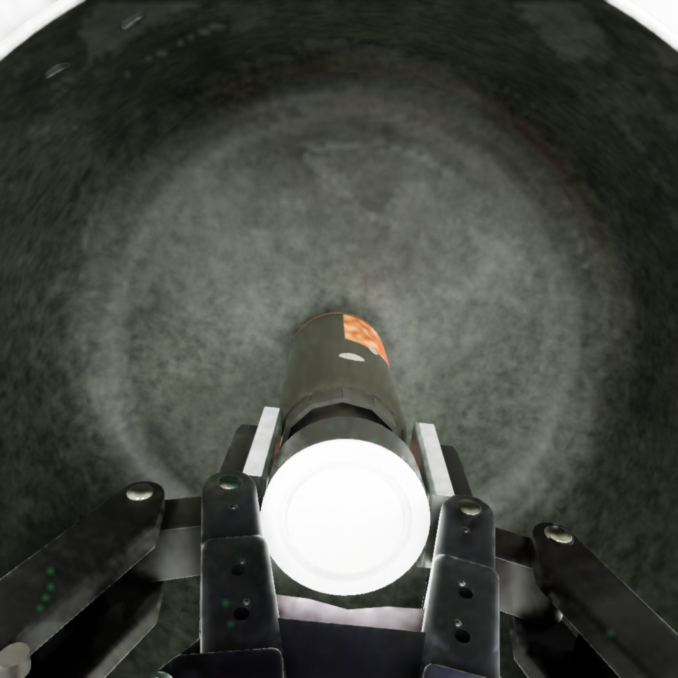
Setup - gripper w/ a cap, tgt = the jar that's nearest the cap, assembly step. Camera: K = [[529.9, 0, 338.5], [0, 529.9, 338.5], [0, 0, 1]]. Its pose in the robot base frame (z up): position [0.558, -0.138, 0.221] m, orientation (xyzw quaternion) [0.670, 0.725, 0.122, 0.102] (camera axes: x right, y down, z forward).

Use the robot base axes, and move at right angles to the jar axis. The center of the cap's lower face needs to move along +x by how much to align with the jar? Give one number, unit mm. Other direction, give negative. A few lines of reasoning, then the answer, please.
Move right ≈ -0.7 mm, along [-0.12, 0.99, 0.00]
Move farther from the camera ≈ -4.3 mm, along [0.99, 0.12, 0.00]
x: -0.7 × -0.12 + -4.3 × 0.99 = -4.2 mm
Answer: -4.2
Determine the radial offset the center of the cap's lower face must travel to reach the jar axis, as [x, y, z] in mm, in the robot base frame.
[-4.1, -1.2, 0.0]
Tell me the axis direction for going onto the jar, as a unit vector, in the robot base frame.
[0.00, 0.00, -1.00]
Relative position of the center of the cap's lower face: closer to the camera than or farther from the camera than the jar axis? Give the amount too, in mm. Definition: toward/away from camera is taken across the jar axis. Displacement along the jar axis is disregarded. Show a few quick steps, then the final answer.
Leading end at [344, 487], jar at [340, 454]
Gap along the axis ≈ 10.3 mm
Pushed straight on, it lands at [343, 467]
Its miss has a component of 12.9 px farther from the camera
Scale that way ≈ 3.04 px/mm
Offset = 12.9 / 3.04 = 4.2 mm
Answer: 4.2 mm farther
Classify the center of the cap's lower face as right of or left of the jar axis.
Right
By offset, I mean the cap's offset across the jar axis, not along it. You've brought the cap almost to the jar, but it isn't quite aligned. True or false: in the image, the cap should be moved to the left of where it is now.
True
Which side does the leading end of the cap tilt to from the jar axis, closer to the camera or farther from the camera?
Farther
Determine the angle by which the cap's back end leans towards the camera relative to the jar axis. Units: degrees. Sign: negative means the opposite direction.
6
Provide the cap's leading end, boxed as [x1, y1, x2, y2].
[268, 416, 420, 555]
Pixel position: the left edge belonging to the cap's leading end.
[268, 490]
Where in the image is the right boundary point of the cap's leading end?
[420, 485]
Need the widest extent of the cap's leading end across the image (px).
152
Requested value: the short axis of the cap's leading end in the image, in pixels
138
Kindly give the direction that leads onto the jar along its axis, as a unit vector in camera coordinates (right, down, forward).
[-0.02, -0.31, 0.95]
